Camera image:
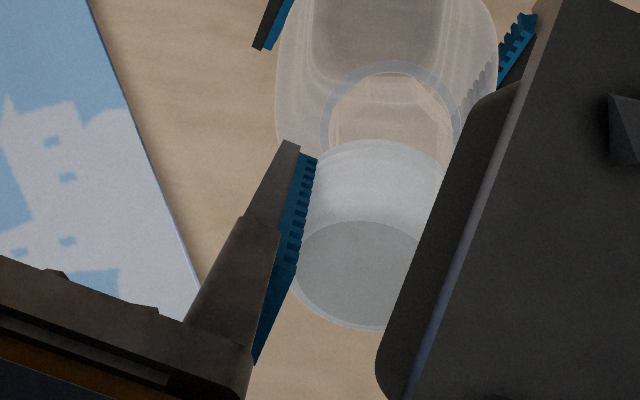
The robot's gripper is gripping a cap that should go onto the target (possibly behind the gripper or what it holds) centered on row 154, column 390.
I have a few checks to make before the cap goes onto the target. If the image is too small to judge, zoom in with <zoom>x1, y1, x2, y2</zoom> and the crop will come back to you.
<zoom>260, 70, 520, 330</zoom>
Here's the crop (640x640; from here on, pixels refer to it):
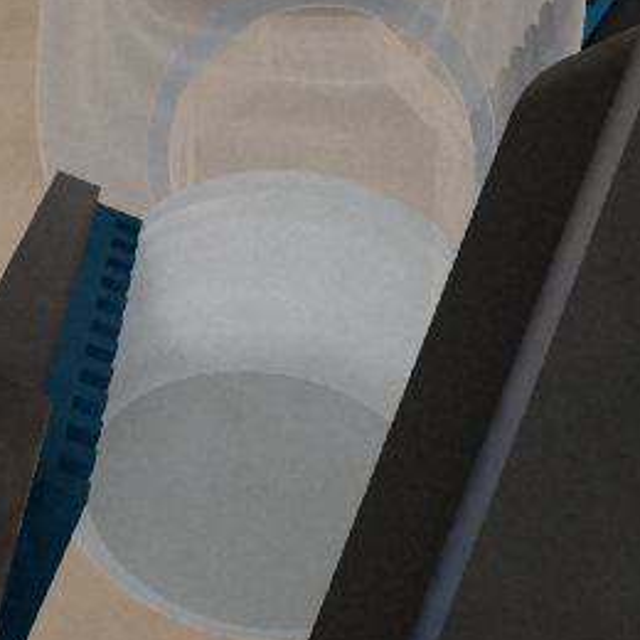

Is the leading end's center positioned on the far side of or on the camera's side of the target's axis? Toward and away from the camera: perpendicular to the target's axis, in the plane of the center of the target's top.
Far side

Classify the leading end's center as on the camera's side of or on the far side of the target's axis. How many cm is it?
0.60 cm to the far side

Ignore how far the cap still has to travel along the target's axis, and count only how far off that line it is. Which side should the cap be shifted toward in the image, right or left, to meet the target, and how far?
Right, 3.1 mm

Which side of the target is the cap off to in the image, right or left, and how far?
Left, 3.1 mm

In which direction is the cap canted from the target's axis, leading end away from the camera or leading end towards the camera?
Towards

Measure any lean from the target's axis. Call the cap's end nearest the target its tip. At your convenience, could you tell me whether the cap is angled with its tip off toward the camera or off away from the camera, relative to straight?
Toward

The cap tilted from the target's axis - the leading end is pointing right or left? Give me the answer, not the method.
Right

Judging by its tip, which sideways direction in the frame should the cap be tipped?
Left

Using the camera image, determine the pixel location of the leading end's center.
(294, 321)

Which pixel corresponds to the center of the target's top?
(321, 208)

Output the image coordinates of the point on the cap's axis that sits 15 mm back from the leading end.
(272, 445)

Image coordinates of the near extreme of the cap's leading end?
(269, 158)

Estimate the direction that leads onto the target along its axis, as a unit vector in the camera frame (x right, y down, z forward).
[0.05, -0.36, 0.93]

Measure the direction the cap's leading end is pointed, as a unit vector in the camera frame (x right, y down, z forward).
[0.17, -0.62, 0.76]

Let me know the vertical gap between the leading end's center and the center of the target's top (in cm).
1.05

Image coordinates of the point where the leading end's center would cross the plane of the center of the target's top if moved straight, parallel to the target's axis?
(291, 277)

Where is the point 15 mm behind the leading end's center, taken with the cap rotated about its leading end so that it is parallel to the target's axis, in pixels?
(298, 394)
